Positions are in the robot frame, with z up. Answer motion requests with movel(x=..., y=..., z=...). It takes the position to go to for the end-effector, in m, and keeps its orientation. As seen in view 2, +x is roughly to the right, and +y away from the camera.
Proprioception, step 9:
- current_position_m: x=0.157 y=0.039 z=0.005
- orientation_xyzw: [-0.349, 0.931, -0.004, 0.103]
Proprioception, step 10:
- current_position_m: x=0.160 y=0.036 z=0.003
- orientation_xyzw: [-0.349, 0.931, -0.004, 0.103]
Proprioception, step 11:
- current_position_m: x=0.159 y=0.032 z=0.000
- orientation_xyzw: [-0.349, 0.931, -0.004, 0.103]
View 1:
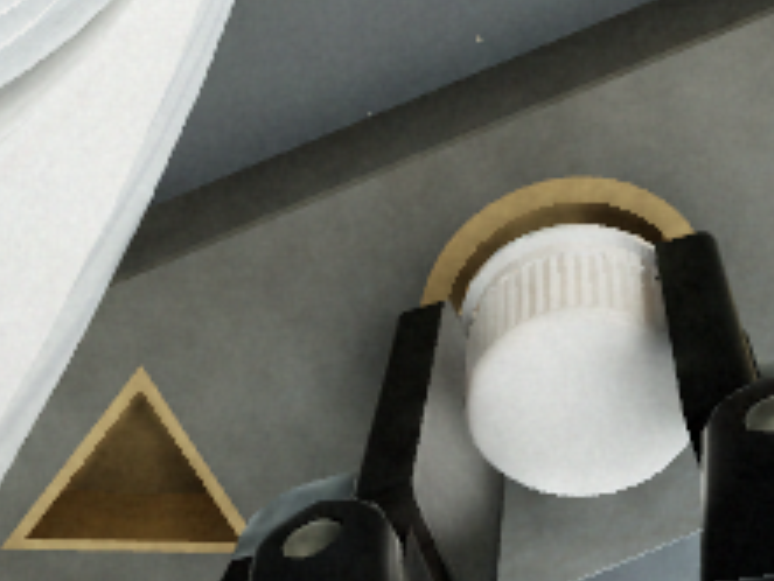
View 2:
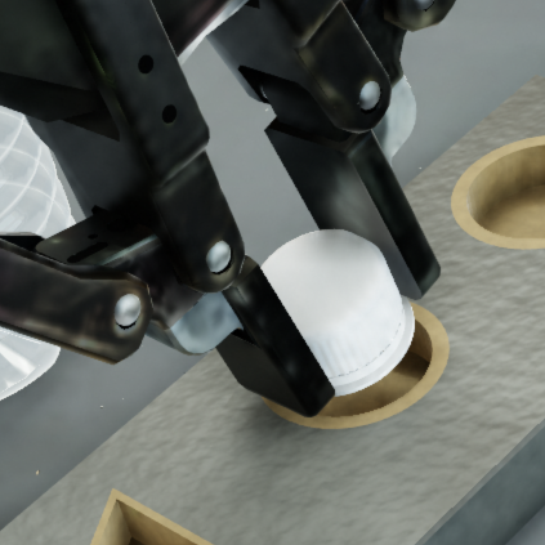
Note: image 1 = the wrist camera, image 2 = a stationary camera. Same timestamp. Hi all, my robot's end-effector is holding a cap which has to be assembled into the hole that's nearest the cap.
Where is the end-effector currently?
x=0.159 y=0.032 z=0.000
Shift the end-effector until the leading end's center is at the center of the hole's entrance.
movel(x=0.160, y=0.031, z=-0.005)
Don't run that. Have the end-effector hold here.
movel(x=0.159, y=0.032, z=0.000)
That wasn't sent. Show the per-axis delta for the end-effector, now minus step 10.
x=-0.001 y=-0.004 z=-0.003
